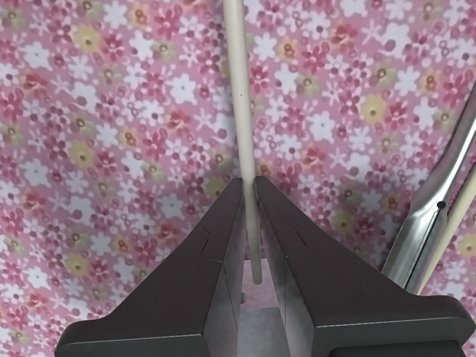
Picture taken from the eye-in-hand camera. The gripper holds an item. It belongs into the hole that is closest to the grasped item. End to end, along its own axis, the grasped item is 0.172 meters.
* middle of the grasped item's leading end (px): (257, 281)
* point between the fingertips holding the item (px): (251, 183)

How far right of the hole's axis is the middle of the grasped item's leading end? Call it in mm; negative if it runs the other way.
10

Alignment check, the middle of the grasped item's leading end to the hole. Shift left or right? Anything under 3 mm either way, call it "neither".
left
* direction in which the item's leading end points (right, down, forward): [0.09, 0.88, 0.47]

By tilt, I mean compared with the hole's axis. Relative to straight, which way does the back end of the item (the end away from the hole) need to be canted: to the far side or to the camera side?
Far side

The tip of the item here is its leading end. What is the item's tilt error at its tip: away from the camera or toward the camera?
The tip is off by 12° away from the camera.

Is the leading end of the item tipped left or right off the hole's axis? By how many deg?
left, 1°

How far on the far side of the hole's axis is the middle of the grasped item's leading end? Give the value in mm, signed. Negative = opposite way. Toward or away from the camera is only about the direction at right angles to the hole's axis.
-3

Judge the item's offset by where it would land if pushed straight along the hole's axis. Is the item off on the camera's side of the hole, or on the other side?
the camera's side
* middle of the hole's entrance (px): (237, 298)
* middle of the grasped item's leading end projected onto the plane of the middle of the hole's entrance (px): (259, 299)
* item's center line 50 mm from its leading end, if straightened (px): (246, 175)
